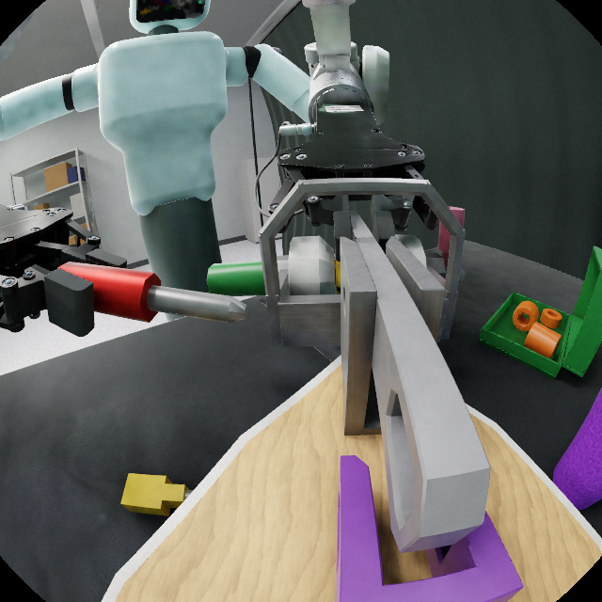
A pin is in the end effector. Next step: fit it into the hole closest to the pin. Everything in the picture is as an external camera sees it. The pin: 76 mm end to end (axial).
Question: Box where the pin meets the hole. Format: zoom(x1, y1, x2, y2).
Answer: zoom(160, 160, 390, 390)
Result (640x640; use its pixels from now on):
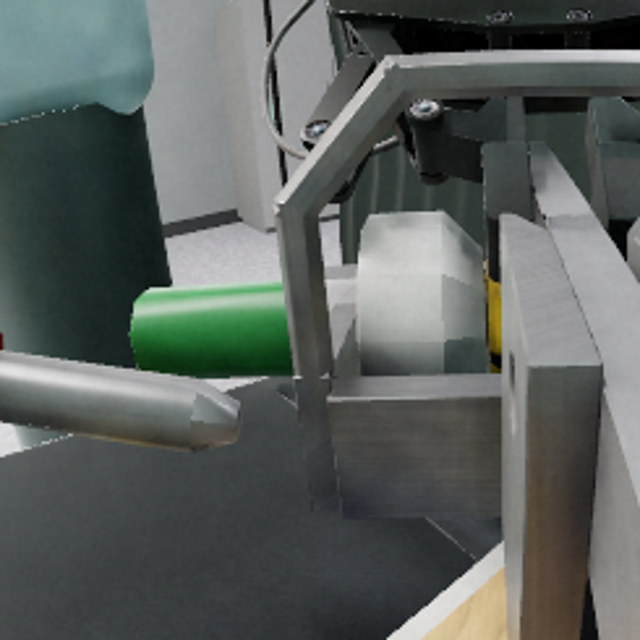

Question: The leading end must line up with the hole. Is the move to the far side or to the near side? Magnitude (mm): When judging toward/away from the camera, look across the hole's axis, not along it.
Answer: Unclear from this view: somewhere between 5 mm to the near side and 22 mm to the far side. I'd look again from closer, or from another side.

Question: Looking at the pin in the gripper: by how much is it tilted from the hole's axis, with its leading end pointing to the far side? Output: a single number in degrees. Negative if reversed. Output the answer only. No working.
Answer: 12

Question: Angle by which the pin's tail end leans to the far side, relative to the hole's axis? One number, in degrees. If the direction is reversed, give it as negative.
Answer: -12

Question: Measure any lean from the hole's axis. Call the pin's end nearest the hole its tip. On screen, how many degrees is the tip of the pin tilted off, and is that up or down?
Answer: 9°, down

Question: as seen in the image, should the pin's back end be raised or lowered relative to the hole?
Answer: it should be lowered.
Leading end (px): (240, 422)
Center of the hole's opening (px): (513, 400)
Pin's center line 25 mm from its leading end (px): (38, 392)
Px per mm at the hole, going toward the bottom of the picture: 9.3
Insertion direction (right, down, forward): [0.99, -0.03, -0.12]
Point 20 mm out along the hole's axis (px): (330, 404)
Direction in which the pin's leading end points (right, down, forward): [0.99, 0.14, 0.09]
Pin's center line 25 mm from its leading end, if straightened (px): (55, 425)
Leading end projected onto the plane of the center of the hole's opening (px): (513, 417)
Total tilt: 15°
